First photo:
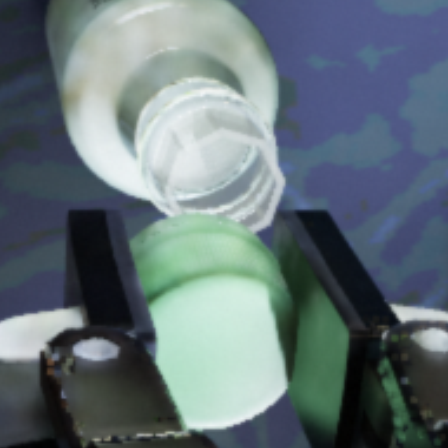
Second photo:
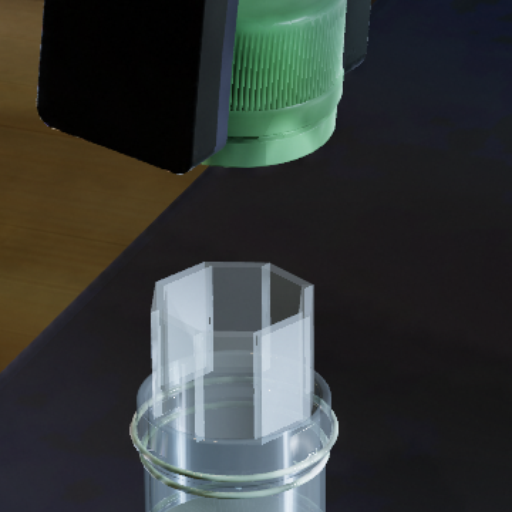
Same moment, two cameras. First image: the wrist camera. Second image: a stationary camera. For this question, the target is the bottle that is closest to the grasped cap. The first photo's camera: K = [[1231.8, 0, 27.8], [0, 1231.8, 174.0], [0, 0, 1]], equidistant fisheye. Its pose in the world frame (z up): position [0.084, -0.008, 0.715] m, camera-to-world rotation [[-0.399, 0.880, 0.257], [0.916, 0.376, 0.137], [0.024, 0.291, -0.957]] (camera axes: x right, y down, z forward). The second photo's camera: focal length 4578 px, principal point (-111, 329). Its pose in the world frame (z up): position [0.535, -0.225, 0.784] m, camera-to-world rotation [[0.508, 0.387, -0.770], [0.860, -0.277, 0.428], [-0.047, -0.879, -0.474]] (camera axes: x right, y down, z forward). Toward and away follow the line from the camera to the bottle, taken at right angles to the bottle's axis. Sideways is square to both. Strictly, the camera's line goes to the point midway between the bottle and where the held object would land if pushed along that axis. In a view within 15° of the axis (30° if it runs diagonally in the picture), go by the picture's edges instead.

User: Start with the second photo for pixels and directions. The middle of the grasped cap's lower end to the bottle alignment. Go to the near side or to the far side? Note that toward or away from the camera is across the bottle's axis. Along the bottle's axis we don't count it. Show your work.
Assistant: The second photo: leading end at (227, 117), bottle at (232, 298)
The first photo: leading end at (191, 290), bottle at (225, 188)
Let g be the gap along the axis, d the offset away from the second photo's camera, and s the offset to the right in the second photo
s ≈ -0.3 mm
In the second photo it looks 21.1 mm out along the axis: 0.88 g + 0.47 d = 21.1
In the first photo it looks -11.7 mm across the axis (right is positive): 1.0 d + 0.02 s = -11.7
Solving: g = 30.2 mm, d = -11.7 mm
Answer: Far side
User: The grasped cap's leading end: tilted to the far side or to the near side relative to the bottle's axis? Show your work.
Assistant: If it were straight, the grasped cap would be seen about 64° from end-on
It's seen about 62° from end-on
Its back end leans 64 - 62 = 2° to the near side, so its leading end points to the far side
Answer: Far side
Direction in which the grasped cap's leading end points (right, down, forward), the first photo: [-0.04, -0.37, 0.93]
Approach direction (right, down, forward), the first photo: [-0.02, -0.29, 0.96]
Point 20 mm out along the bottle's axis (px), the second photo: (230, 151)
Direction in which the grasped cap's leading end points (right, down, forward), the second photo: [-0.02, 0.86, 0.51]
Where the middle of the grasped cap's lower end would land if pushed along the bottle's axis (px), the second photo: (230, 344)
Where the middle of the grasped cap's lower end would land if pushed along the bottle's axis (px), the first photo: (165, 222)
